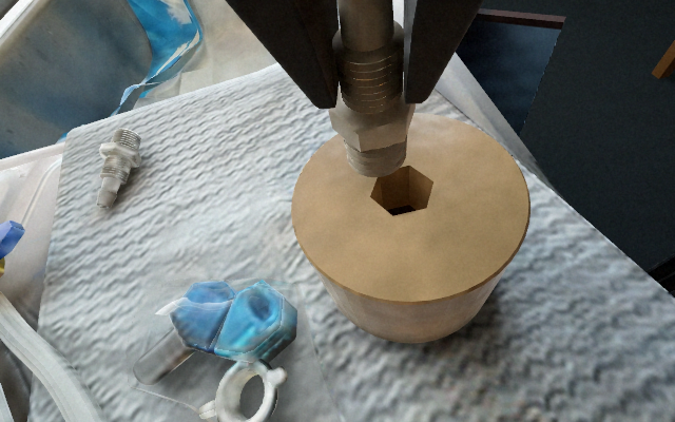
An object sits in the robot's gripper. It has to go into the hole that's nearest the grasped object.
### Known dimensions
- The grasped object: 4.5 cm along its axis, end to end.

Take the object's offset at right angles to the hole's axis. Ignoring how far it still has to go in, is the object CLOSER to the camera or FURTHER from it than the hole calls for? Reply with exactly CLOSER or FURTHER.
CLOSER

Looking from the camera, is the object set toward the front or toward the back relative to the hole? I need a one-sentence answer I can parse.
It is set toward the front.

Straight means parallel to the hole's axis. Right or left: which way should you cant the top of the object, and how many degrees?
Left, 2 degrees

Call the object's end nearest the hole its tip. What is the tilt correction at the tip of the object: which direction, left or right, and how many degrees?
Right, 2°

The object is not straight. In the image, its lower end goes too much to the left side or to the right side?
left

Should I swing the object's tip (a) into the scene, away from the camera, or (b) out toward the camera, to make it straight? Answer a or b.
b

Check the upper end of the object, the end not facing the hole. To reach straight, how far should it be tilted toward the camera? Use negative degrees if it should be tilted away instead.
-6°

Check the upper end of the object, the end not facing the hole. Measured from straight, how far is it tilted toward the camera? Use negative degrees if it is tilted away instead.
6°

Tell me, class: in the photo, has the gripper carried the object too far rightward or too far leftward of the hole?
It has carried it too far leftward.
